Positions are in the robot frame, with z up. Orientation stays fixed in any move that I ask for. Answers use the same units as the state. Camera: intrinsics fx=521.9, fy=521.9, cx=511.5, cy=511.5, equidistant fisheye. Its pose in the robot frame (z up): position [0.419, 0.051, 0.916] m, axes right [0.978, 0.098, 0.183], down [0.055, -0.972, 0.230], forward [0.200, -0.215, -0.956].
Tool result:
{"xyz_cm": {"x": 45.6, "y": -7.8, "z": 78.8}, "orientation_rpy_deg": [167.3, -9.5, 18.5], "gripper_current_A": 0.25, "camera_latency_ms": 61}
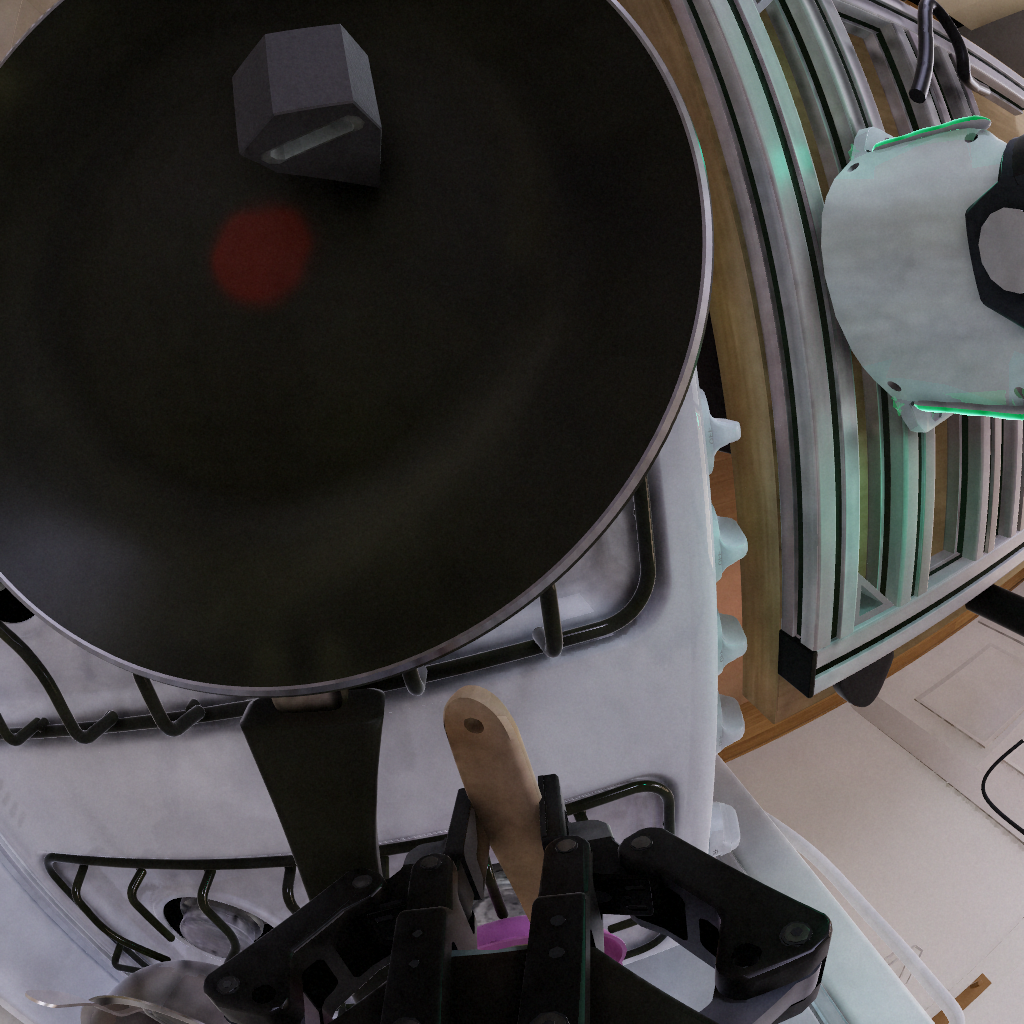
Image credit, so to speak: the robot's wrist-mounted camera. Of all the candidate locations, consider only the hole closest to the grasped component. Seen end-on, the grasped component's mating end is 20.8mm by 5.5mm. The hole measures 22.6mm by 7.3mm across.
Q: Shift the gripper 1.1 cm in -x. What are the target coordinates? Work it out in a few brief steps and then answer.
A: Now at {"x": 45.6, "y": -7.8, "z": 78.8}
Move by {"x": -1.1, "y": 0.0, "z": 0.0}
x: 45.6 - 1.1 = 44.5
y: -7.8 + 0.0 = -7.8
z: 78.8 + 0.0 = 78.8
Answer: {"x": 44.5, "y": -7.8, "z": 78.8}
